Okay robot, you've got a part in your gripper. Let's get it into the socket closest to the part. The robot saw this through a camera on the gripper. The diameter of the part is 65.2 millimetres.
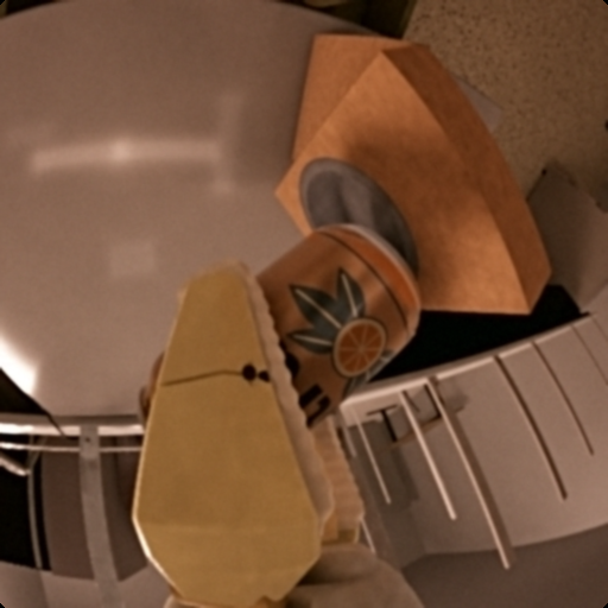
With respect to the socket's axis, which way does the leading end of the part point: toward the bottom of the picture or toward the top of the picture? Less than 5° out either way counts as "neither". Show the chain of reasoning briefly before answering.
Leading end at [378, 271]
50 mm back along its center line: [295, 342]
If it were straight, that would be at [295, 341]
The difference has a component of 1.6 px toward the bottom of the picture
At about 2.37 px/mm, that's 1.6 / 2.37 = 0.7 mm
Its tail end leans asin(0.7 / 50) = 1° that way, so its leading end points toward the top of the picture
Answer: neither
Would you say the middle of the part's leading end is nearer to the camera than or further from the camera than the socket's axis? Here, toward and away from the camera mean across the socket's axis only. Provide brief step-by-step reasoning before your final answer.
Leading end at [378, 271], socket at [351, 233]
Gap along the axis ≈ 5.0 mm
Pushed straight in, it lands at [385, 265]
Its miss has a component of 5.8 px nearer to the camera
Scale that way ≈ 1.04 px/mm
Offset = 5.8 / 1.04 = 5.6 mm
Answer: Nearer
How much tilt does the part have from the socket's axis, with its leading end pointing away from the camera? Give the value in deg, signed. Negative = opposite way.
-4
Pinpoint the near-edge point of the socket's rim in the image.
[380, 202]
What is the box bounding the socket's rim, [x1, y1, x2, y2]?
[306, 170, 406, 288]
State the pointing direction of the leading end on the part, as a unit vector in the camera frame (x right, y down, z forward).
[0.76, -0.63, 0.17]
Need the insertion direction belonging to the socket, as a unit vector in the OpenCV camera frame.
[0.76, -0.61, 0.24]
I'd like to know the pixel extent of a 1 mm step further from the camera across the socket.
1.0
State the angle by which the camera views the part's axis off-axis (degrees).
65°
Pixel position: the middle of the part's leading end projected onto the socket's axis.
[344, 238]
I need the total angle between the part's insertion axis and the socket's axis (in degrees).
4°
